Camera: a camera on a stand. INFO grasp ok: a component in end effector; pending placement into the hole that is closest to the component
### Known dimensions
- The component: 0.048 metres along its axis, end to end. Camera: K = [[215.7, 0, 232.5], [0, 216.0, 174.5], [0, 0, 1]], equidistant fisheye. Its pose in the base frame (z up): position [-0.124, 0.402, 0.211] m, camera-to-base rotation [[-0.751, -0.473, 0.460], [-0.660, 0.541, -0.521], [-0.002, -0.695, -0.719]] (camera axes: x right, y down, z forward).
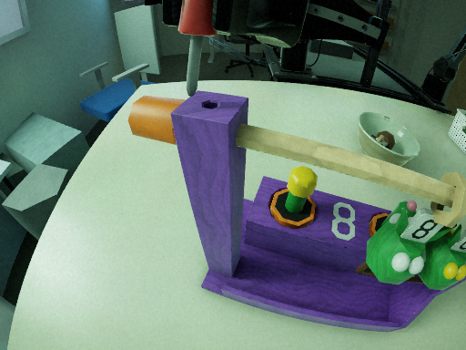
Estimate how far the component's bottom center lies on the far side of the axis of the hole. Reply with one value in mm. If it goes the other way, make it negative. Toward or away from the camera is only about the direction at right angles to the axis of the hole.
2.1
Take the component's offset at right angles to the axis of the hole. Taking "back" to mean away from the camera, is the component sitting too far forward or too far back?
too far back
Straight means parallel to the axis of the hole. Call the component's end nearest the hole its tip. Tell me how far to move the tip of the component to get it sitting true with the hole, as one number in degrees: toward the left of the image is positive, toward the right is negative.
-10°
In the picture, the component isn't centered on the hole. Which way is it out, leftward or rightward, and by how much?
Leftward, 7.5 mm
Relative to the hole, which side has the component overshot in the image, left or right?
Left
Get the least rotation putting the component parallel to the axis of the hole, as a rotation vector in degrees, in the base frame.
[-11, 3, 0]
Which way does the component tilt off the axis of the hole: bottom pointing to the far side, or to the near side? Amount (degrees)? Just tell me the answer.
near side, 5 deg
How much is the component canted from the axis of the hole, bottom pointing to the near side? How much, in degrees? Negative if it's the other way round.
5
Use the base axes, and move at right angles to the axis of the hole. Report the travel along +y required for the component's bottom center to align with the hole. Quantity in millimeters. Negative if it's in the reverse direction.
-4.5
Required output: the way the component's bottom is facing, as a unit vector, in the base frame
[0.04, 0.20, -0.98]
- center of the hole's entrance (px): (211, 104)
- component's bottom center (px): (190, 95)
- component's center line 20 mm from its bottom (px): (196, 45)
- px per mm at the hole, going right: 2.6
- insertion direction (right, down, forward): [0.00, 0.69, 0.72]
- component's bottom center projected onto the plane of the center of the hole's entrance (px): (191, 103)
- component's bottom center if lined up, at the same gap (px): (210, 96)
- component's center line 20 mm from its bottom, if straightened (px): (185, 46)
